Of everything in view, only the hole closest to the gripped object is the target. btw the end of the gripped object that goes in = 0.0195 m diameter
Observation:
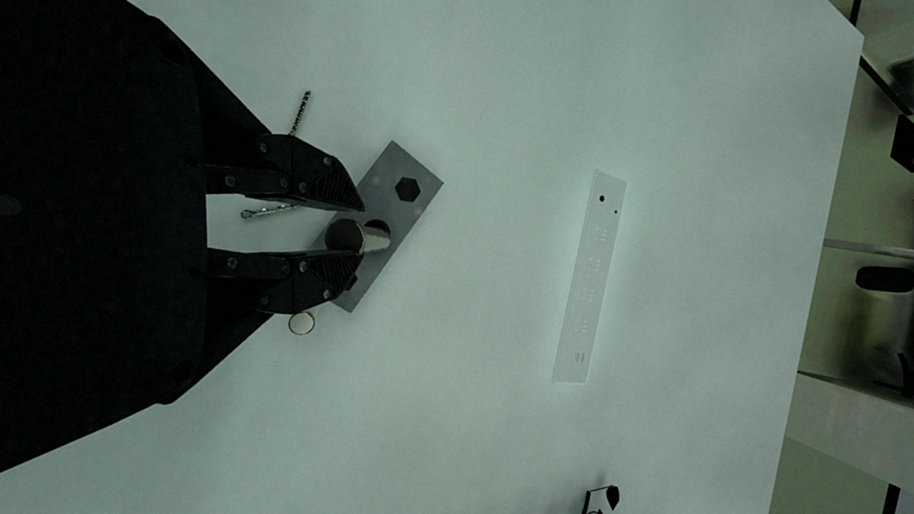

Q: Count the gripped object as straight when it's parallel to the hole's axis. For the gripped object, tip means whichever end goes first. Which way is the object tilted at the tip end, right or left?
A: Right
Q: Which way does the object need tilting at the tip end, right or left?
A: Left
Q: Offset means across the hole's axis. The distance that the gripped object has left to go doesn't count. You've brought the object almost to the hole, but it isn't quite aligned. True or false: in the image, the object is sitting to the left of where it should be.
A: False
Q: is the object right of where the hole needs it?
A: yes
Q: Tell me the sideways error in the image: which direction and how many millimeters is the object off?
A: Right, 1.5 mm
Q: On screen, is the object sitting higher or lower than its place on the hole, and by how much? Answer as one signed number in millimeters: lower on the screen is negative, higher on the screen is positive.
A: -5.9 mm
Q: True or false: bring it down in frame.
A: False
